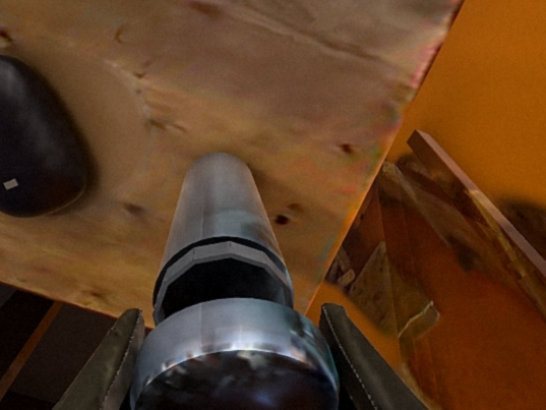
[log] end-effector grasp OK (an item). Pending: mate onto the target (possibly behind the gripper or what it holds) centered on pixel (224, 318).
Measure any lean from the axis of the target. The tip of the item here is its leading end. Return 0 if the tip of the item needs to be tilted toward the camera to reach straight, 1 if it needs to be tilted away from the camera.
1
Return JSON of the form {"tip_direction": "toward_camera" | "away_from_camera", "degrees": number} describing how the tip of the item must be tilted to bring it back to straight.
{"tip_direction": "away_from_camera", "degrees": 13}
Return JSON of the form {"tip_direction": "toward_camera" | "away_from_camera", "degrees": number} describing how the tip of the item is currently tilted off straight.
{"tip_direction": "toward_camera", "degrees": 13}
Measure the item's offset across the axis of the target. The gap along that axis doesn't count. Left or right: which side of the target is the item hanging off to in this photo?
right
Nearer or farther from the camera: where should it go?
farther
